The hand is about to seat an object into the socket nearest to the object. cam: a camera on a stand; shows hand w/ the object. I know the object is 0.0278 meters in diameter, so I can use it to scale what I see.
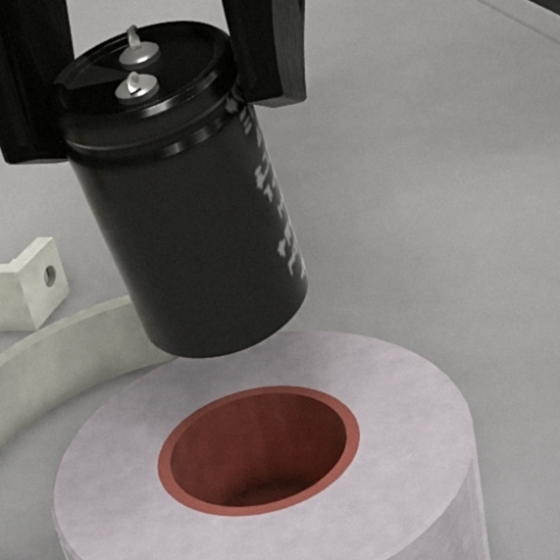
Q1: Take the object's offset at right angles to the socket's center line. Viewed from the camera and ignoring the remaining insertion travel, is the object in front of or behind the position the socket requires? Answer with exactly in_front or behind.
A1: in_front
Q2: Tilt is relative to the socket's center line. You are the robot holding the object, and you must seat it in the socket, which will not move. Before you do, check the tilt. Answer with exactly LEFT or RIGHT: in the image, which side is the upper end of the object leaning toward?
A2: LEFT
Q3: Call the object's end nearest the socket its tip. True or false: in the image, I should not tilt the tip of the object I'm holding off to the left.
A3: False
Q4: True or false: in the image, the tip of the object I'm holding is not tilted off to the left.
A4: True
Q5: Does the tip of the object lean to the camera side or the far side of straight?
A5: It leans to the far side, by 7°.
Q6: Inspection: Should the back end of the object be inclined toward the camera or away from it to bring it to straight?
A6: The back end should be inclined 7° away from the camera.
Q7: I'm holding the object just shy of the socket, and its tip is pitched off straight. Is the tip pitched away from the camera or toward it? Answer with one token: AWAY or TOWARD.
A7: AWAY
